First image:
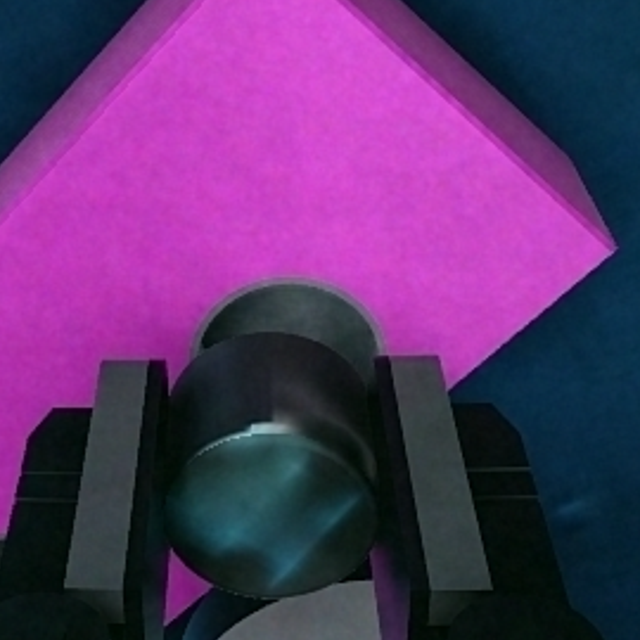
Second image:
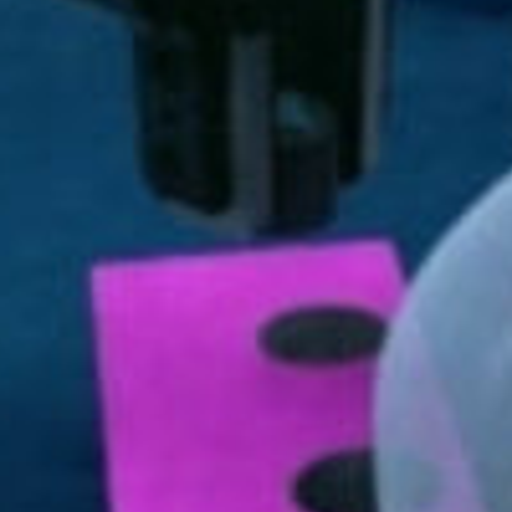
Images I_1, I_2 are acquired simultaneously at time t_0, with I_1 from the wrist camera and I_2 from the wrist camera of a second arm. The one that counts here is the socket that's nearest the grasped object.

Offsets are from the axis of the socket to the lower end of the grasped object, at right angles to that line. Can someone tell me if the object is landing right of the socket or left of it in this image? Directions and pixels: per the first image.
It's landing left of it.

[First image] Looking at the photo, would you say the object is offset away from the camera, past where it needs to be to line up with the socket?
No

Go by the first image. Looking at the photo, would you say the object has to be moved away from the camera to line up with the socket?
Yes

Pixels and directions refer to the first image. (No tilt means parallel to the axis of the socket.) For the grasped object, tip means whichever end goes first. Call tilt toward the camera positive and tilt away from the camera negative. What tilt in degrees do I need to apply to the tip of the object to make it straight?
-4°
